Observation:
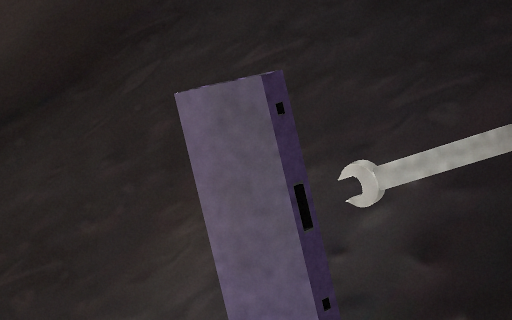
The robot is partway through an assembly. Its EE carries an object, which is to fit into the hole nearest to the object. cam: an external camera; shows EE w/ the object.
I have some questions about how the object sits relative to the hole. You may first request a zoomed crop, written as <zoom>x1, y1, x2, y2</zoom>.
<zoom>212, 20, 512, 320</zoom>
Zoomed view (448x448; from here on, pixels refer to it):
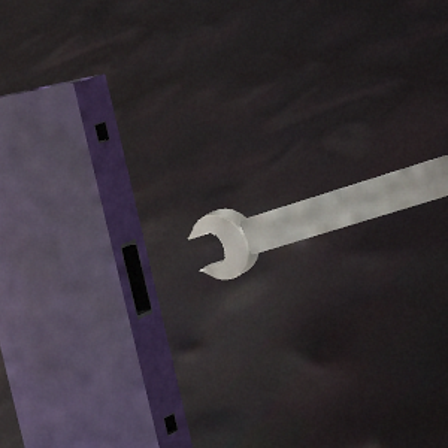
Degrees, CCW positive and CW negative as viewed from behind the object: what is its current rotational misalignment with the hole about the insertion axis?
3.8°
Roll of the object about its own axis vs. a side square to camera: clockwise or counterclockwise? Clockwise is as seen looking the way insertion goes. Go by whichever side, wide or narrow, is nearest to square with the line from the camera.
counterclockwise
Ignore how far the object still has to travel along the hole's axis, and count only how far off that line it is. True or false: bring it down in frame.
True
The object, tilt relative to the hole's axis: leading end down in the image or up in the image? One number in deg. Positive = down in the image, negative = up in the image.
+7.1
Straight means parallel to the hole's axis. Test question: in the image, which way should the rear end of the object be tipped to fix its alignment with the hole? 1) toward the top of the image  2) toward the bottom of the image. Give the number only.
2
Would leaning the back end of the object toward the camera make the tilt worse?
Yes
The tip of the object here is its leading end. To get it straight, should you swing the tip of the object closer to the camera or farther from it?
closer
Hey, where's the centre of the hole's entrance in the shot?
(136, 279)
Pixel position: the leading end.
(198, 252)
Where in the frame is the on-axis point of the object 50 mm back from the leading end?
(380, 195)
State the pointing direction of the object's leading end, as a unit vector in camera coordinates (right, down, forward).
[-0.73, 0.25, 0.64]
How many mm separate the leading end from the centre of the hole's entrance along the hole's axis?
18 mm
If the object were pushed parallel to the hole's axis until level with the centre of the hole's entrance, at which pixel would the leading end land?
(133, 261)
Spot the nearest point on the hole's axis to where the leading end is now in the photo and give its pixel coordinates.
(201, 270)
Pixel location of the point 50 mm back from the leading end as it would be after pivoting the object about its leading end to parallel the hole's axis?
(390, 224)
